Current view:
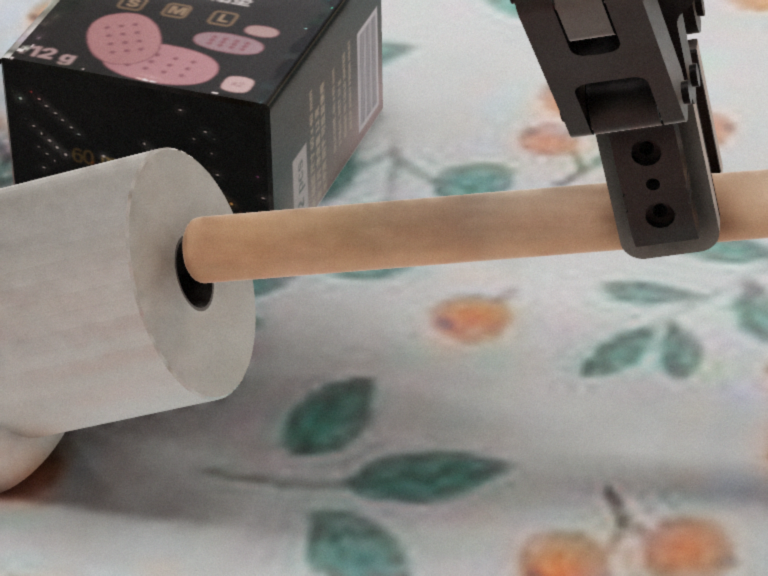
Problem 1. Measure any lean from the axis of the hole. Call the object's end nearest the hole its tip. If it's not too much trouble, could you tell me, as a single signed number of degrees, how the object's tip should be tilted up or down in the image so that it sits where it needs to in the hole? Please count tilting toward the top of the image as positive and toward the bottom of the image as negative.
-8.1°
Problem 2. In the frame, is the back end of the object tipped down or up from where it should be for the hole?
down
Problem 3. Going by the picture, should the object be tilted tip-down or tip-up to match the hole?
tip-down
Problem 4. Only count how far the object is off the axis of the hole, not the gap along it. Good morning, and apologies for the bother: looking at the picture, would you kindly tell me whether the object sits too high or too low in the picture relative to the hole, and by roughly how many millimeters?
Too high, by 5.4 mm
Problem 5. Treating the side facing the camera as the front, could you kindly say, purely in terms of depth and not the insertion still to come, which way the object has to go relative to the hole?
Toward the back
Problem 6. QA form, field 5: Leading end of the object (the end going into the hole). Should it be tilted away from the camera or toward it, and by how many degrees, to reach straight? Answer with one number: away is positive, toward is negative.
12.4°
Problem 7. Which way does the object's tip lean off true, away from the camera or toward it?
Toward
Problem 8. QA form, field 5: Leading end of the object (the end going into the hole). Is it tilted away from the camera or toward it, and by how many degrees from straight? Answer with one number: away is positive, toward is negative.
-12.4°
